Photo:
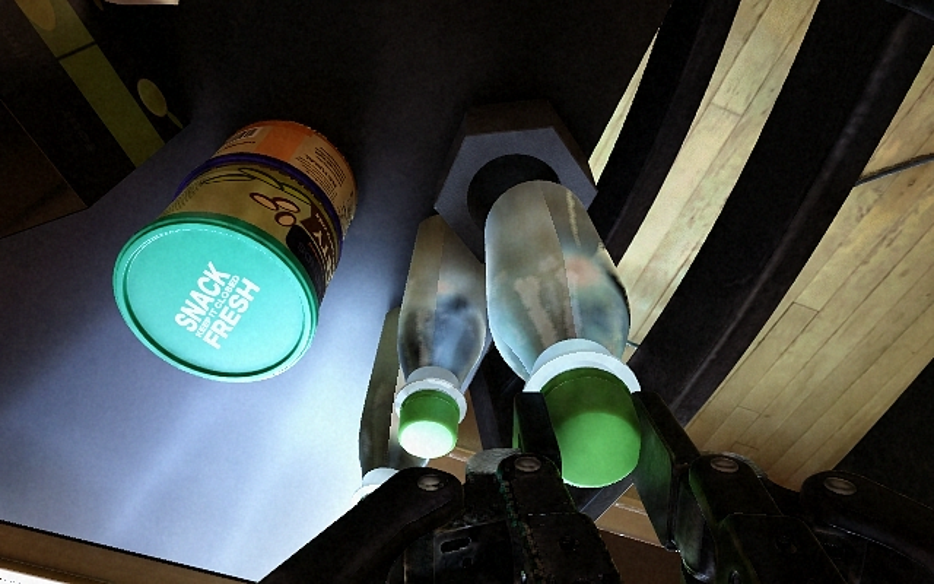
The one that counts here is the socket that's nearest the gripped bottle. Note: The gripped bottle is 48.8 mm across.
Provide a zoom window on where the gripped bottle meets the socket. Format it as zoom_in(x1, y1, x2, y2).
zoom_in(320, 14, 890, 584)
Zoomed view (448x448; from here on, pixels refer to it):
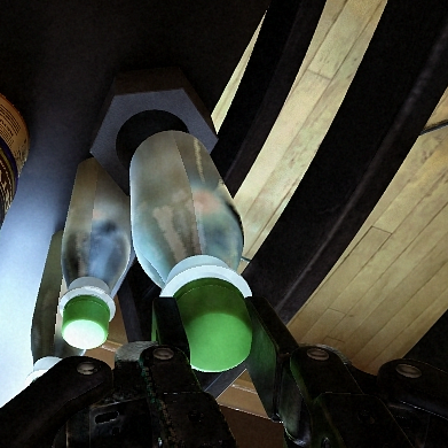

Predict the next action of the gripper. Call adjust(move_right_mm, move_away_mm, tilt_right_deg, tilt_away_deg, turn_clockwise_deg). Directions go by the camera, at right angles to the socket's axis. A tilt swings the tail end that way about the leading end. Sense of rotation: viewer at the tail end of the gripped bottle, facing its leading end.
adjust(-9.1, 0.8, -2, 9, 0)

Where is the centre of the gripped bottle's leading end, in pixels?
(170, 170)

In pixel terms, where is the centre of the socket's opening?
(153, 145)

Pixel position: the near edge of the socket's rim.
(149, 109)

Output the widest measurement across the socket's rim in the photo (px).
76 px

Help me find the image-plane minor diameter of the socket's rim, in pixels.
69 px

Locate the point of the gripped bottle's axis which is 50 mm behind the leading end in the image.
(178, 202)

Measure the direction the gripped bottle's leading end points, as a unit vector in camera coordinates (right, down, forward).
[0.02, -0.41, 0.91]

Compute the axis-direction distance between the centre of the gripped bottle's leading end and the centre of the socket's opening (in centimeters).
3.8 cm

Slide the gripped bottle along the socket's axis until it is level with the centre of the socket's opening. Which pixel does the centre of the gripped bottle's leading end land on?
(167, 143)

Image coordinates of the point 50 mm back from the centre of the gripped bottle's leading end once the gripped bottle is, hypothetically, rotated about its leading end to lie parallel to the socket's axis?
(176, 216)

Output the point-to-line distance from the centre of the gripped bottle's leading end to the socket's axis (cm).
0.9 cm
